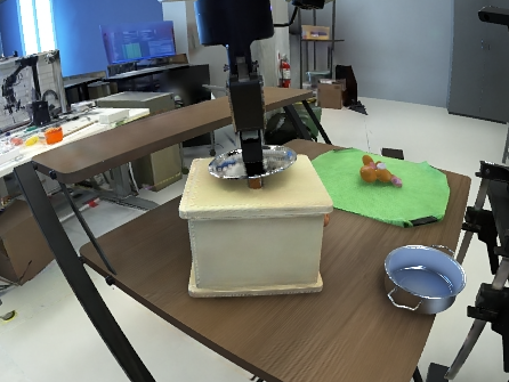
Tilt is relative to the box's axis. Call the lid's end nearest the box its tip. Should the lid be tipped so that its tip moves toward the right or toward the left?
Its tip should move toward the left.
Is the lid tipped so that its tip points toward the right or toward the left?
Its tip points toward the right.
